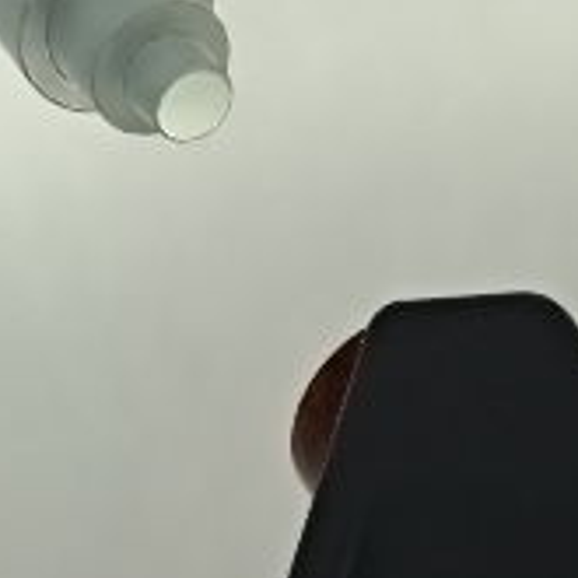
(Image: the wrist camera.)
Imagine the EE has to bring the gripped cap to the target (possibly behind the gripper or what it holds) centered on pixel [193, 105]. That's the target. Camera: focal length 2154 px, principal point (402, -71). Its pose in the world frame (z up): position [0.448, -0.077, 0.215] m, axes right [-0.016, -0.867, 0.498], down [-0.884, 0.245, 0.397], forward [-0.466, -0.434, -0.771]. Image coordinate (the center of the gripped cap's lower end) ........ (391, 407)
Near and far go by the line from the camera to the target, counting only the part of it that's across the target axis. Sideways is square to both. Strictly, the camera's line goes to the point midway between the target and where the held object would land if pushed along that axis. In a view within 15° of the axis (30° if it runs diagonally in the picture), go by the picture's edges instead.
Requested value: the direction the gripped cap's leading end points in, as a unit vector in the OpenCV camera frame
[-0.49, -0.40, 0.77]
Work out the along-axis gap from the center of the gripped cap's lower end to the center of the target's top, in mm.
32.5 mm
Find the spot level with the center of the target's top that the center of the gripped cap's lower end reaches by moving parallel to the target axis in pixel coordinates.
(178, 163)
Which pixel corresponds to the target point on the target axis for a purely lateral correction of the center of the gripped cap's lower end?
(411, 342)
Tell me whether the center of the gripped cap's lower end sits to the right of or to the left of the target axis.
left
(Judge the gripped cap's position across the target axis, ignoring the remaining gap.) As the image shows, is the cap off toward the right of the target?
No
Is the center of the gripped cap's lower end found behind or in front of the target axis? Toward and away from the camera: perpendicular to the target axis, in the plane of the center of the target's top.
behind
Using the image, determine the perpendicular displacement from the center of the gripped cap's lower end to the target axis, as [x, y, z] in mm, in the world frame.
[4.6, -1.6, 0.0]
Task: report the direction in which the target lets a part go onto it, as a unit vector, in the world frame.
[0.00, 0.00, -1.00]
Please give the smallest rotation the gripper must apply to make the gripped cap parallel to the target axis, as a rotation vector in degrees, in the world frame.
[1, 0, 0]
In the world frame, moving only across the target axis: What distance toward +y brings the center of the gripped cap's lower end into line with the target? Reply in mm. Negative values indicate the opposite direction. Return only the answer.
-1.6
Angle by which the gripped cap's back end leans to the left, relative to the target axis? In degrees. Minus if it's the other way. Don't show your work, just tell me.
1
